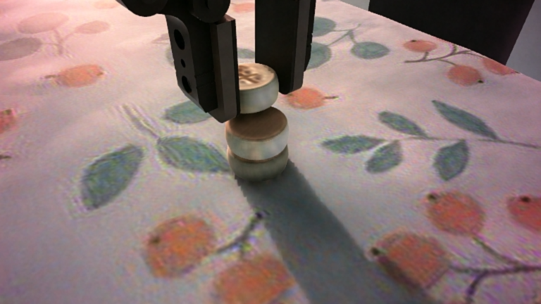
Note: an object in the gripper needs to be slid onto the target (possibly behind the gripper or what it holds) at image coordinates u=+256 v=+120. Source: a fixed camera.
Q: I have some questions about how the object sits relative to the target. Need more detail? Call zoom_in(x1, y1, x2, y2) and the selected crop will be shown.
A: zoom_in(170, 50, 290, 170)
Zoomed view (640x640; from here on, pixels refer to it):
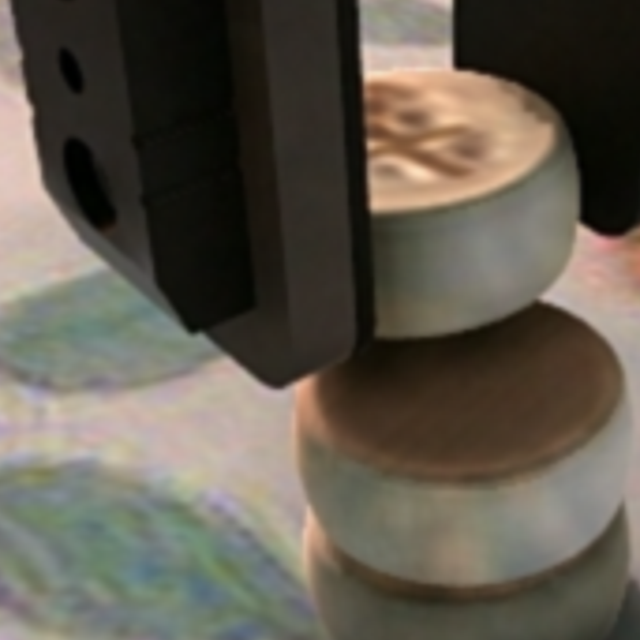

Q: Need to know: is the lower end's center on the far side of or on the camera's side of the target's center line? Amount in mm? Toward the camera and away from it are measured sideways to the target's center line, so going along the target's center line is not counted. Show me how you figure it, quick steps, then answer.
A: Lower end at [414, 259], target at [461, 377]
Gap along the axis ≈ 3.2 mm
Pushed straight on, it lands at [416, 295]
Its miss has a component of 84.1 px away from the camera
Scale that way ≈ 8.02 px/mm
Offset = 84.1 / 8.02 = 10.5 mm
Answer: far side, 10.5 mm

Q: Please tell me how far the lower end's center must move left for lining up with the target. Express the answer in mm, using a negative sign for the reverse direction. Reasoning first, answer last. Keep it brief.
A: Lower end at [414, 259], target at [461, 377]
Gap along the axis ≈ 3.2 mm
Pushed straight on, it lands at [416, 295]
Its miss has a component of 40.6 px left
Scale that way ≈ 13.61 px/mm
Offset = 40.6 / 13.61 = 3.0 mm
Answer: -3.0

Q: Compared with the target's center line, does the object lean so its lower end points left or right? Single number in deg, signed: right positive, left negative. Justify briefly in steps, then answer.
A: Lower end at [414, 259]
10 mm back along its center line: [402, 136]
If it were straight, that would be at [407, 141]
The difference has a component of 4.4 px left
At about 14.07 px/mm, that's 4.4 / 14.07 = 0.3 mm
Its upper end leans asin(0.3 / 10) = 2° that way, so its lower end points right
Answer: 2

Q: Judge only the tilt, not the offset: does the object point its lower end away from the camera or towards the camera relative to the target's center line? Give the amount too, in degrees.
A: towards, 4 degrees

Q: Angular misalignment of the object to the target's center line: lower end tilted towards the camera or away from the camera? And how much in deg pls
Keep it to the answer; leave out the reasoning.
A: towards, 4 degrees

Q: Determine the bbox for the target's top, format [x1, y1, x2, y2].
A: [294, 283, 627, 484]

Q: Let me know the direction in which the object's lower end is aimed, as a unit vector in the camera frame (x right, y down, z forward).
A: [0.05, 0.79, 0.62]

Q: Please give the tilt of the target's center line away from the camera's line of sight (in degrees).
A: 53 degrees
